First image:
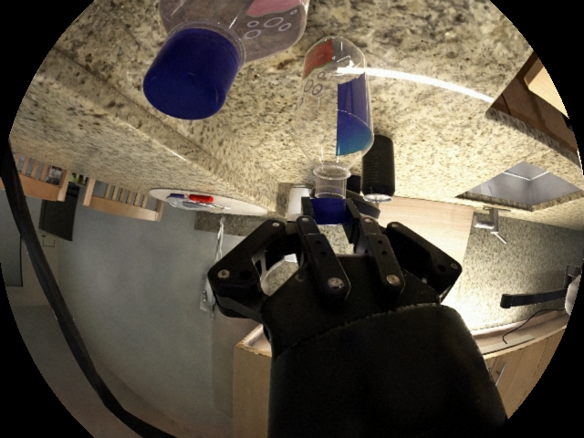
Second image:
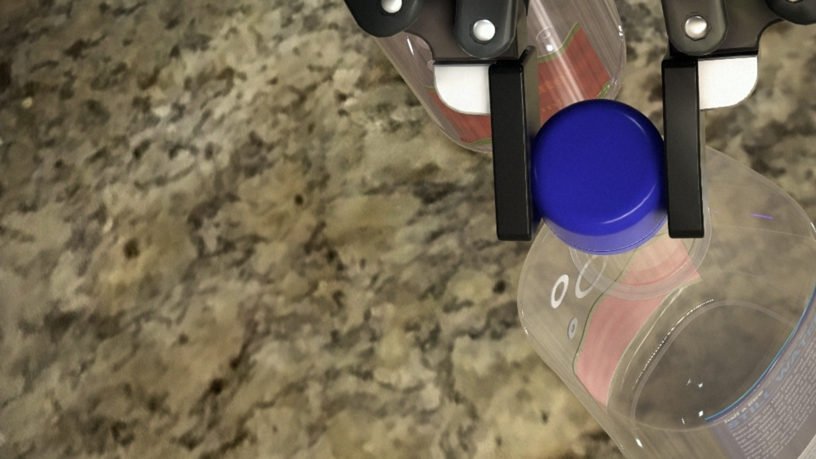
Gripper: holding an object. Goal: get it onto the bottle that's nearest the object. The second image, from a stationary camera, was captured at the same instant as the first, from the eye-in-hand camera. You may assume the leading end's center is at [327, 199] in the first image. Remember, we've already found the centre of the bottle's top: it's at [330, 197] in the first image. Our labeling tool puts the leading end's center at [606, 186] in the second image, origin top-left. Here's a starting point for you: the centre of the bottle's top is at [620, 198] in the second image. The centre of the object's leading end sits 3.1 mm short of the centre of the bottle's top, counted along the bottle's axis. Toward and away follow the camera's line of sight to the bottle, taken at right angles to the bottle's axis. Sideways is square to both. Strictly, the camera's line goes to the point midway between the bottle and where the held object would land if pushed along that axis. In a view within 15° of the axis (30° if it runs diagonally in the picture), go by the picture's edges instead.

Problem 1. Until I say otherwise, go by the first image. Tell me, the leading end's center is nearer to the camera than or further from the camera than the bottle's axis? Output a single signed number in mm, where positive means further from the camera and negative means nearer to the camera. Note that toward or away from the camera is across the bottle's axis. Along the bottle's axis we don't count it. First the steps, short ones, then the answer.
The first image: leading end at [327, 199], bottle at [330, 197]
The second image: leading end at [606, 186], bottle at [620, 198]
Let g be the gap along the axis, d the offset away from the first image's camera, and s the offset to the right in the first image
s ≈ -2.2 mm
In the first image it looks 2.5 mm out along the axis: 0.97 g + 0.24 d = 2.5
In the second image it looks 3.6 mm out along the axis: 0.39 g - 0.87 d - 0.29 s = 3.6
Solving: g = 3.1 mm, d = -2.0 mm
Final answer: -2.0

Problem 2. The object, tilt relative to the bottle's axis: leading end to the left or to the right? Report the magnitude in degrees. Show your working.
Leading end at [327, 199]
10 mm back along its center line: [326, 212]
If it were straight, that would be at [326, 212]
The difference has a component of 0.9 px to the right
At about 1.24 px/mm, that's 0.9 / 1.24 = 0.7 mm
Its back end leans asin(0.7 / 10) = 4° that way, so its leading end points to the left
Final answer: 4 degrees left

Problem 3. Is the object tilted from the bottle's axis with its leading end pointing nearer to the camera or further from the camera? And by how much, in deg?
7 degrees nearer

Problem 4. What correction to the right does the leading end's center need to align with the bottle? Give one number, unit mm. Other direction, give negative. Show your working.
Leading end at [327, 199], bottle at [330, 197]
Gap along the axis ≈ 3.1 mm
Pushed straight on, it lands at [327, 196]
Its miss has a component of 2.7 px to the left
Scale that way ≈ 1.22 px/mm
Offset = 2.7 / 1.22 = 2.2 mm
Final answer: 2.2
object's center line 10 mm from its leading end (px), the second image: [600, 174]
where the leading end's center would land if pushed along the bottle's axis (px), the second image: [608, 191]

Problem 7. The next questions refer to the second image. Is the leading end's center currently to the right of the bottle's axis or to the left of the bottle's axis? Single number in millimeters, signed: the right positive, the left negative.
-1.4

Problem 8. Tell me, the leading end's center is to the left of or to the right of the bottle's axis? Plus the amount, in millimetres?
1.4 mm left

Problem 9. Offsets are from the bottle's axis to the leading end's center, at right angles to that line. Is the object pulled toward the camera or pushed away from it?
pushed
